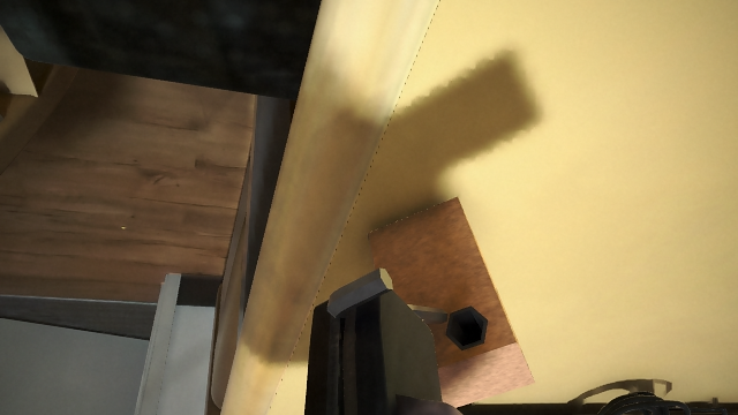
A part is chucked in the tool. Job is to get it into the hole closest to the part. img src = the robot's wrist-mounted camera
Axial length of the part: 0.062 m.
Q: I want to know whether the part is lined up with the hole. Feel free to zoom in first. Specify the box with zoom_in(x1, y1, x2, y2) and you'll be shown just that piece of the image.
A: zoom_in(370, 240, 510, 380)
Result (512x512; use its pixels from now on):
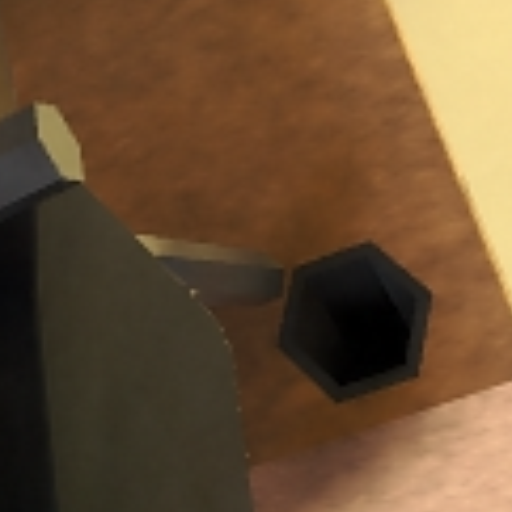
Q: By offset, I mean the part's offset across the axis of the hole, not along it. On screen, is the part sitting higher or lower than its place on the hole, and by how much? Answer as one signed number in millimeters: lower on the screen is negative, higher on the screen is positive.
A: +4 mm
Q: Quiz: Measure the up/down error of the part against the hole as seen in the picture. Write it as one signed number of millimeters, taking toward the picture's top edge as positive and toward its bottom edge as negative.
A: +4 mm
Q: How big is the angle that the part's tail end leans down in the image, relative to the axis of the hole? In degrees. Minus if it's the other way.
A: 22.1
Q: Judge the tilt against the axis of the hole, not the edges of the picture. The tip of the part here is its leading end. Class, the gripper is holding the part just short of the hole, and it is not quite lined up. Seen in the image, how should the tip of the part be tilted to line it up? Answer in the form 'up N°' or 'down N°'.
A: down 22.1°
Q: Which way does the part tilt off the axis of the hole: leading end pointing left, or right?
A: Right
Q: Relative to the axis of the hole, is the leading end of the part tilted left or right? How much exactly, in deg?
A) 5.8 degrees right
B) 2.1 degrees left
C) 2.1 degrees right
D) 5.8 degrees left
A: A
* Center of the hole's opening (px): [354, 320]
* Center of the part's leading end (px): [260, 279]
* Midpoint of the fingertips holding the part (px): [12, 277]
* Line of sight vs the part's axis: 18.9 degrees
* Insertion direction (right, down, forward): [0.40, 0.59, 0.70]
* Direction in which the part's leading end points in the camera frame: [0.46, 0.23, 0.86]
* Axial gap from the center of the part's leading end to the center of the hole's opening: 2 mm
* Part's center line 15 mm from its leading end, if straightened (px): [200, 191]
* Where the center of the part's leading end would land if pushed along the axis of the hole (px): [266, 288]
